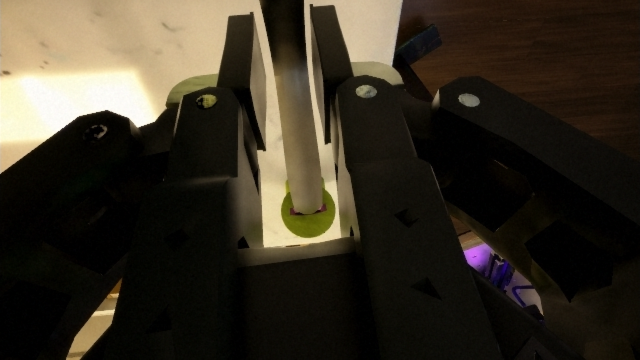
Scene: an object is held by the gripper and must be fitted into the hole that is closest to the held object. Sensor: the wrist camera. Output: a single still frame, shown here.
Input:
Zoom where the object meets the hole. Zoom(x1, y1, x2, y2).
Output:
zoom(230, 140, 360, 270)
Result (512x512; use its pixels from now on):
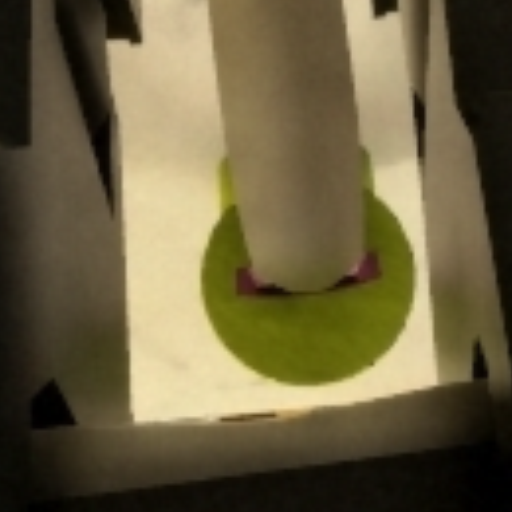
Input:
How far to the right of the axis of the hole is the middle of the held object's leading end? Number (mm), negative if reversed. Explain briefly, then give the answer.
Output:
Leading end at (311, 285), hole at (308, 277)
Gap along the axis ≈ 4.3 mm
Pushed straight in, it lands at (310, 287)
Its miss has a component of 2.3 px to the right
Scale that way ≈ 6.36 px/mm
Offset = 2.3 / 6.36 = 0.4 mm
Answer: +0.4
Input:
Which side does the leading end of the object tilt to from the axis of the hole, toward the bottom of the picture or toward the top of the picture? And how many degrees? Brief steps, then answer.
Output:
Leading end at (311, 285)
50 mm back along its center line: (283, 71)
If it were straight, that would be at (313, 248)
The difference has a component of 184.1 px toward the top of the picture
At about 8.57 px/mm, that's 184.1 / 8.57 = 21.5 mm
Its back end leans asin(21.5 / 50) = 25° that way, so its leading end points toward the bottom of the picture
Answer: 25° down
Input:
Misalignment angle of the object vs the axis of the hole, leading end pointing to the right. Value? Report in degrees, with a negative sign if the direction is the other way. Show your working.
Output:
Leading end at (311, 285)
50 mm back along its center line: (283, 71)
If it were straight, that would be at (313, 248)
The difference has a component of 32.3 px to the left
At about 8.74 px/mm, that's 32.3 / 8.74 = 3.7 mm
Its back end leans asin(3.7 / 50) = 4° that way, so its leading end points to the right
Answer: +4
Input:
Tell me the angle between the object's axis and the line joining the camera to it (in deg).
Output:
30
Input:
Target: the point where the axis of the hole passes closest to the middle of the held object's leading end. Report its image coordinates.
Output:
(308, 274)
